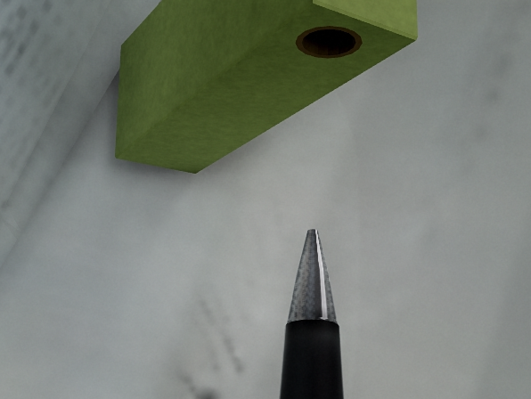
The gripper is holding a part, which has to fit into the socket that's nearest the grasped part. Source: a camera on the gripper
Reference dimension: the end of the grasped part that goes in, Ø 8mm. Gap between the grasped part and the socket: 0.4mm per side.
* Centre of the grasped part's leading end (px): [312, 231]
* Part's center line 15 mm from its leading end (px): [312, 326]
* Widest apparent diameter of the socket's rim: 54 px
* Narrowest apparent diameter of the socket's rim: 26 px
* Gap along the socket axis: 33 mm
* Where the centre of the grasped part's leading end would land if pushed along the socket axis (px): [312, 34]
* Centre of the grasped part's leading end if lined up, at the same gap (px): [330, 235]
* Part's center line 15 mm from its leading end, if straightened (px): [313, 328]
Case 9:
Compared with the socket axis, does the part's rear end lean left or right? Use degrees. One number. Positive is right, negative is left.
0
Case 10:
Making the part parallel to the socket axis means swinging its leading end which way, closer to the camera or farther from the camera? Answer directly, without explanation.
Closer
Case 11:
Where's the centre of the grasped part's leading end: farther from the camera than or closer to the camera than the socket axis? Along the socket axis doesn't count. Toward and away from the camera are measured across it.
Closer
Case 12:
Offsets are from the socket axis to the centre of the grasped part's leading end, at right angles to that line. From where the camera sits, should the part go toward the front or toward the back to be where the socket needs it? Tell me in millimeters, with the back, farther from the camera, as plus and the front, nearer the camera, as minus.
+3 mm
